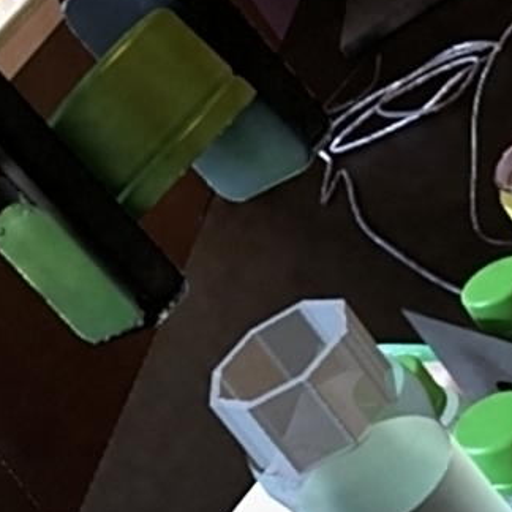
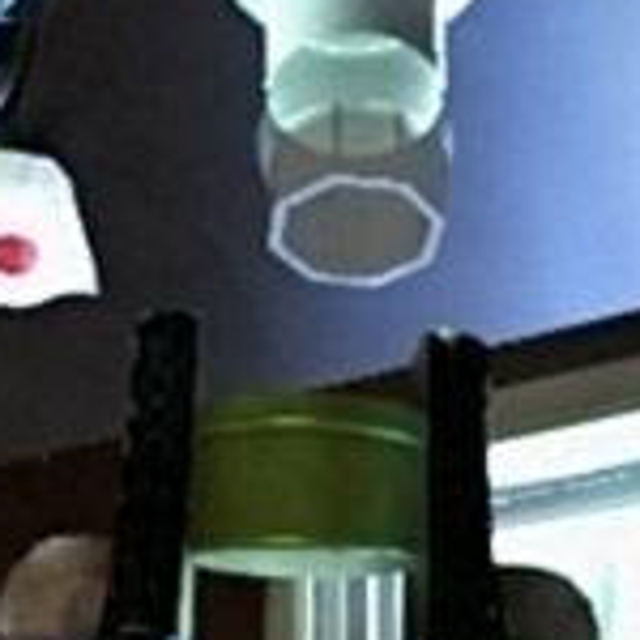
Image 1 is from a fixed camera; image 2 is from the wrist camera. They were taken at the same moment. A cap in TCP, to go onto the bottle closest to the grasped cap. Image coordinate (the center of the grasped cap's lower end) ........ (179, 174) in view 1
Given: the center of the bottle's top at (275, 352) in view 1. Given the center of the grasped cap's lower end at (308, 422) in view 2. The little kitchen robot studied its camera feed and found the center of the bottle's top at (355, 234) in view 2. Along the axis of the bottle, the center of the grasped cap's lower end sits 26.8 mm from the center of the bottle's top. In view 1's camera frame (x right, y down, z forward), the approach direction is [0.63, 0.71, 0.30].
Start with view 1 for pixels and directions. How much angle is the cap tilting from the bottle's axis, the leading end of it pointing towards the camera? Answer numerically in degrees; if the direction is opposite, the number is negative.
14
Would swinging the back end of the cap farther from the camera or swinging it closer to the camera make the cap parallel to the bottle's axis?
Closer
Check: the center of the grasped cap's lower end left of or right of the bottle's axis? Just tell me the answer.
Right
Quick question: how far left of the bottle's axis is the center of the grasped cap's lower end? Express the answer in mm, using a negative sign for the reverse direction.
-4.1
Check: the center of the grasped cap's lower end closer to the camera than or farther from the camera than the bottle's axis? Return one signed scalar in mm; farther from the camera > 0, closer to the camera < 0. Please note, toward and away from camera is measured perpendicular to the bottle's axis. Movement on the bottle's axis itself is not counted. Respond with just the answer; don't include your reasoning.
3.3
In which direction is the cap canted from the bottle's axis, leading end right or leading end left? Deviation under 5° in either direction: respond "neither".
Right
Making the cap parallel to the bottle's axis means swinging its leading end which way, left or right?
Left
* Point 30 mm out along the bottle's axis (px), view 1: (142, 180)
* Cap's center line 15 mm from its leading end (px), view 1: (95, 93)
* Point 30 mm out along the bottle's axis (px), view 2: (356, 447)
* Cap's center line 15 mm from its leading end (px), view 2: (303, 556)
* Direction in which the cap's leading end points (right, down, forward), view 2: [0.03, -0.96, 0.28]
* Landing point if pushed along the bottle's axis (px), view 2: (312, 234)
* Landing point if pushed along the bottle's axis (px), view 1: (294, 326)
